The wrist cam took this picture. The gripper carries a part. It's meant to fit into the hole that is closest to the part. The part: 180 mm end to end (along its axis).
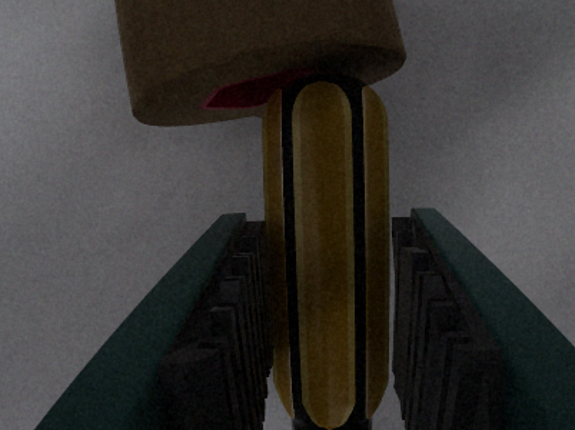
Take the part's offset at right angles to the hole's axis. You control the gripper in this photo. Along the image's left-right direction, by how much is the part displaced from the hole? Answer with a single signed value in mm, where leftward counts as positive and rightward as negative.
-9.5 mm
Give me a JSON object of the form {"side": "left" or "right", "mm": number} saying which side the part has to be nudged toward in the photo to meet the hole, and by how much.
{"side": "left", "mm": 9.5}
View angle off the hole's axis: 78 deg
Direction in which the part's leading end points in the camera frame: [-0.02, -0.97, -0.22]
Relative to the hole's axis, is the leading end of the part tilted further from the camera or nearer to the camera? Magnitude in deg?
1 deg further
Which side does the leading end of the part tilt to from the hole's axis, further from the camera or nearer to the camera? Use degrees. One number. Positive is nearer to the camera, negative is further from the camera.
-1
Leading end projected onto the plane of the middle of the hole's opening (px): (322, 71)
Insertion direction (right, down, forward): [-0.20, -0.95, -0.23]
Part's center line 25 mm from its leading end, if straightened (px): (353, 219)
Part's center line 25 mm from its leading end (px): (327, 222)
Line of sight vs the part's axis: 76 deg
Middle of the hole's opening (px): (270, 90)
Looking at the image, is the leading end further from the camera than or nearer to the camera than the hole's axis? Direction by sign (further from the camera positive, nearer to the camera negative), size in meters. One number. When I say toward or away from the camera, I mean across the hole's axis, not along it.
-0.0068
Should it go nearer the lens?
No
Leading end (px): (323, 74)
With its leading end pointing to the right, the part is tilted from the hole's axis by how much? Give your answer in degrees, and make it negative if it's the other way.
10
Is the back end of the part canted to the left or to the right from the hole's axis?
Left
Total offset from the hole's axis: 0.0117 m
